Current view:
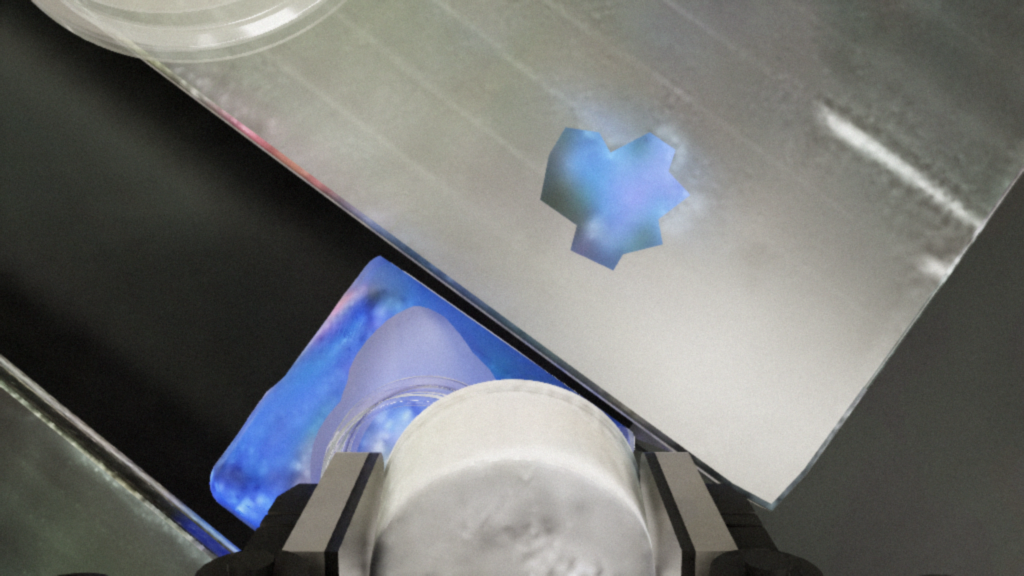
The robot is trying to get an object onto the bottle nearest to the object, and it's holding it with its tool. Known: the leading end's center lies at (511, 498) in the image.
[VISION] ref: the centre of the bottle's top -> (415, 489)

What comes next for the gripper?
Tilt the object's rear end 24° up in the image, pivoting on its leading end. Shift the object 17.0 mm left. Then push it straight on.
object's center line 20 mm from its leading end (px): (512, 572)
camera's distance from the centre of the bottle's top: 18.0 cm
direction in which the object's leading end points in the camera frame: [-0.01, -0.31, 0.95]
